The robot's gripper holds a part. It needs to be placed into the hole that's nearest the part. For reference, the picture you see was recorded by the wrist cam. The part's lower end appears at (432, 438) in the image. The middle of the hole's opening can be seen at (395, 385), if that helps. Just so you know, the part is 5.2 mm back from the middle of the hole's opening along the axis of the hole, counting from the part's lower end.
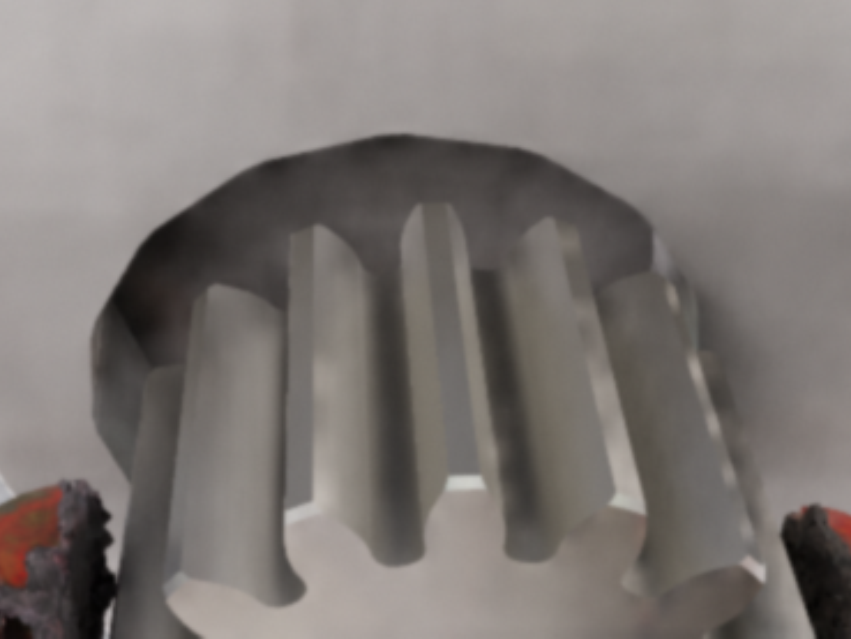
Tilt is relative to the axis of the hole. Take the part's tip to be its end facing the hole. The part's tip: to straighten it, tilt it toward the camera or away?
Toward, by 2°.
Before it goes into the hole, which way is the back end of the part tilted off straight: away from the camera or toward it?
The back end is tilted 2° toward the camera.
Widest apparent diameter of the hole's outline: 610 px
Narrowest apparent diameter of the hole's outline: 444 px
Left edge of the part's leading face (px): (144, 464)
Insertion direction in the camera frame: [-0.04, -0.55, 0.84]
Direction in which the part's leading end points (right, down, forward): [0.00, -0.51, 0.86]
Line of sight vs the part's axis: 44°
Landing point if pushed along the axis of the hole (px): (425, 387)
